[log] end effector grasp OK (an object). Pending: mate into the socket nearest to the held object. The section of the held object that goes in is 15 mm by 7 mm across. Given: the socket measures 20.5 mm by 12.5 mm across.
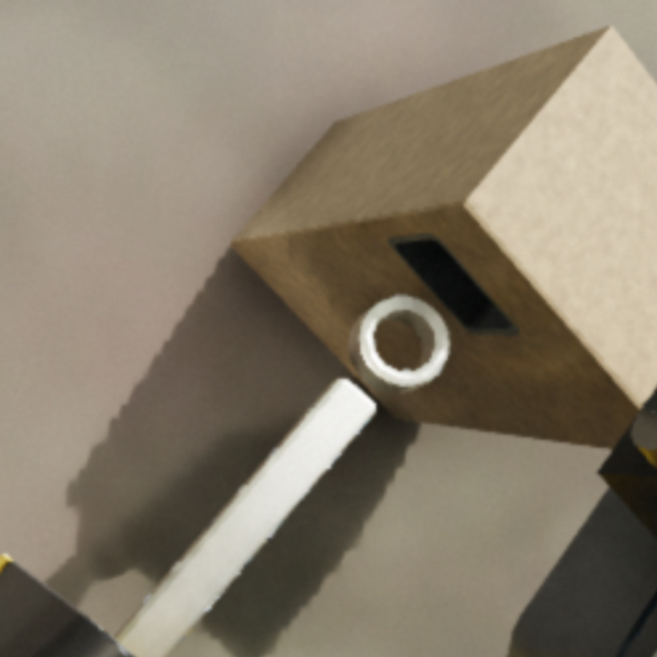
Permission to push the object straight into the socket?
No. Turn the object 20 degrees clockwise, as seen from its back end. Then push it straight in.
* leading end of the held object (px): (427,311)
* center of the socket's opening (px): (452,285)
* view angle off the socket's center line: 66 degrees
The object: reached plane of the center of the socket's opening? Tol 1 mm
no
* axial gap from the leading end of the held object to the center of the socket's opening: 5.9 mm
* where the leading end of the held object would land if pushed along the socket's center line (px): (449,284)
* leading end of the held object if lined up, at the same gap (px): (430,312)
